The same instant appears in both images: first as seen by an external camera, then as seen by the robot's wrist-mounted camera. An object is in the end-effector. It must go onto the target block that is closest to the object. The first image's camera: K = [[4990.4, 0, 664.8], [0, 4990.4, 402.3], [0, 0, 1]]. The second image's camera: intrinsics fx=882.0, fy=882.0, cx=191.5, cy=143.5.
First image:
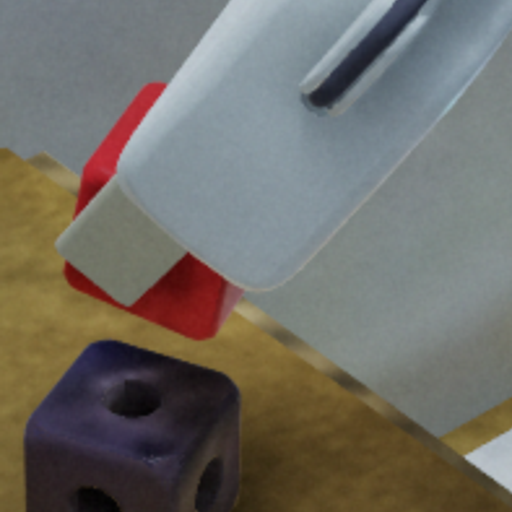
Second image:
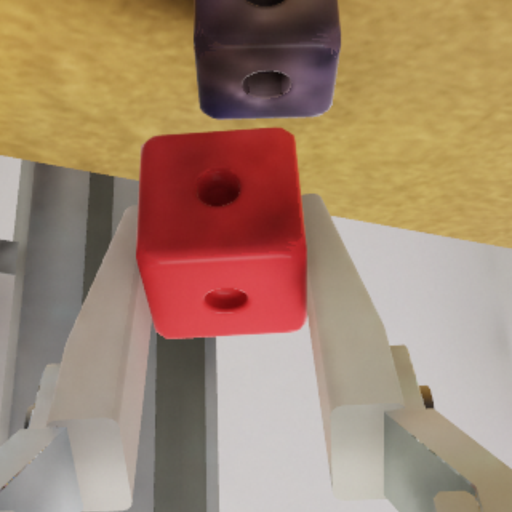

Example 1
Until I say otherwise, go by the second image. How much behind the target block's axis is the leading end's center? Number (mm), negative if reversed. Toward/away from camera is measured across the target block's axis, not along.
-2.0

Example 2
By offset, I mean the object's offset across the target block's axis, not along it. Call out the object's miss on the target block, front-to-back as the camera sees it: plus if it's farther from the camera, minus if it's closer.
-2.0 mm

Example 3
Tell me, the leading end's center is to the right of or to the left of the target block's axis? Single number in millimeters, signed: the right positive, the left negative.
-11.3

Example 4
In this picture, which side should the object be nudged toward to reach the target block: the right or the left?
It should be nudged toward the right.

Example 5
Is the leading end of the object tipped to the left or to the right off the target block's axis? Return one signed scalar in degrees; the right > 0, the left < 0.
-1.0

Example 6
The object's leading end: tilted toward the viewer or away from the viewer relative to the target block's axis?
away

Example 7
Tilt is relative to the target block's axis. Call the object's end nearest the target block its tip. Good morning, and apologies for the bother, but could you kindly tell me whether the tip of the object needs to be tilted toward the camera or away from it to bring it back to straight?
Toward

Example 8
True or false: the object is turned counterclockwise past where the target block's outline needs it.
True
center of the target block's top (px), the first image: (132, 397)
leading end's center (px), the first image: (165, 271)
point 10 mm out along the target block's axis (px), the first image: (132, 359)
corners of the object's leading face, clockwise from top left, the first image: (125, 194), (271, 255), (207, 351), (58, 287)
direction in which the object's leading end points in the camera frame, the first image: [-0.22, 0.70, 0.68]
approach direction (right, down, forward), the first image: [-0.06, 0.77, 0.63]
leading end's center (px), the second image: (222, 173)
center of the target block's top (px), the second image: (267, 86)
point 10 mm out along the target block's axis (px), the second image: (268, 121)
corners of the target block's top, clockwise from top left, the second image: (196, 48), (340, 43), (329, 119), (203, 123)
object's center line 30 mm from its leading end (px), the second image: (225, 287)
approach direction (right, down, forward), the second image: [0.00, -0.86, 0.50]
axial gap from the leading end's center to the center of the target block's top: 24.9 mm
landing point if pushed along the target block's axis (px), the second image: (220, 83)
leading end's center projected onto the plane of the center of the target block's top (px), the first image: (165, 368)

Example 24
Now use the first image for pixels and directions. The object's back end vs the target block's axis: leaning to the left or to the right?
right

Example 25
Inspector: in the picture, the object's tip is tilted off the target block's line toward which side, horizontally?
Left
